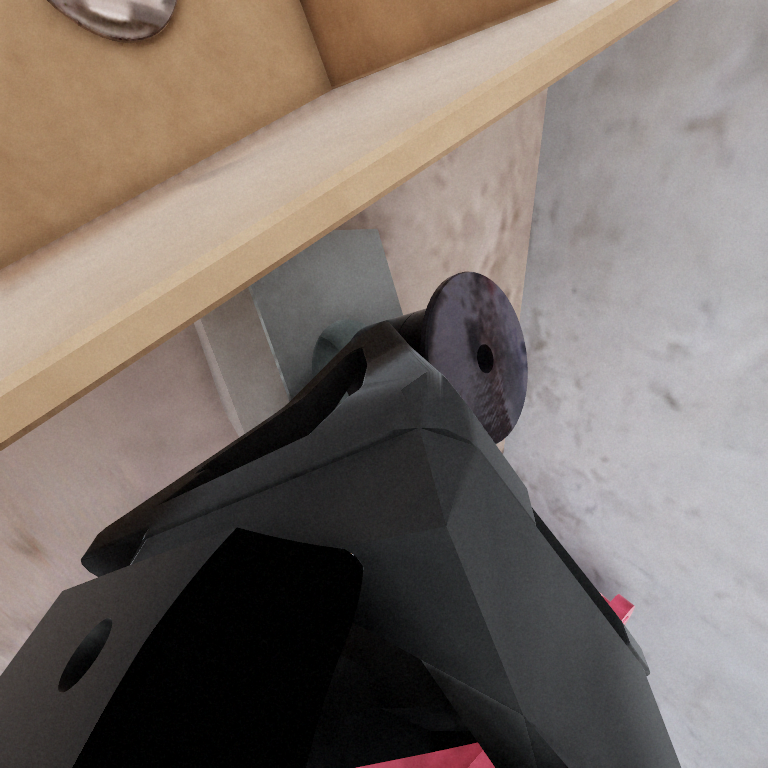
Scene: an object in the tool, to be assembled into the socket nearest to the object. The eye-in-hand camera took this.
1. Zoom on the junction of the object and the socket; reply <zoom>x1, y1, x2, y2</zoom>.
<zoom>230, 240, 550, 560</zoom>
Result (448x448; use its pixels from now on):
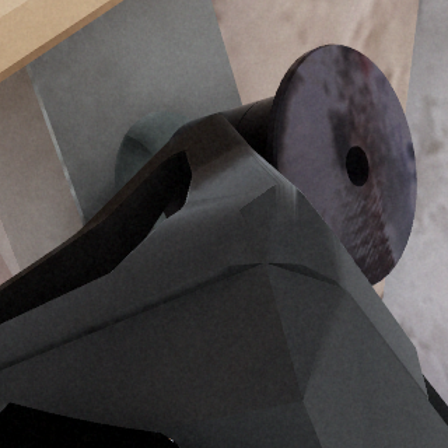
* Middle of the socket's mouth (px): [176, 183]
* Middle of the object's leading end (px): [210, 186]
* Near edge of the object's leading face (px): [156, 197]
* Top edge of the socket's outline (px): [162, 111]
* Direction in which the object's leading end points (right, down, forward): [-0.66, 0.07, 0.74]
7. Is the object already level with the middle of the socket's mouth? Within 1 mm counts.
No
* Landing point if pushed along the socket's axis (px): [193, 189]
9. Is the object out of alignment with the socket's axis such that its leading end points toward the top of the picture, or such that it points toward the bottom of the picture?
Up
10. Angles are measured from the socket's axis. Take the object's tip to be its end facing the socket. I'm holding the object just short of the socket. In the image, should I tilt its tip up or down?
Down
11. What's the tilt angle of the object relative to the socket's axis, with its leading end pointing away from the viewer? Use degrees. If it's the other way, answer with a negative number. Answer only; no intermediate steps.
4
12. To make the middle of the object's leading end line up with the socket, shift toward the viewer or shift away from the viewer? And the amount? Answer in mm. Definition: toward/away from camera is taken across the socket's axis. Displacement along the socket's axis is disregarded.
Toward, 5.5 mm
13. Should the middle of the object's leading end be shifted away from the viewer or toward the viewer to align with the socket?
Toward
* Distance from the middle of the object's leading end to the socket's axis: 6.1 mm
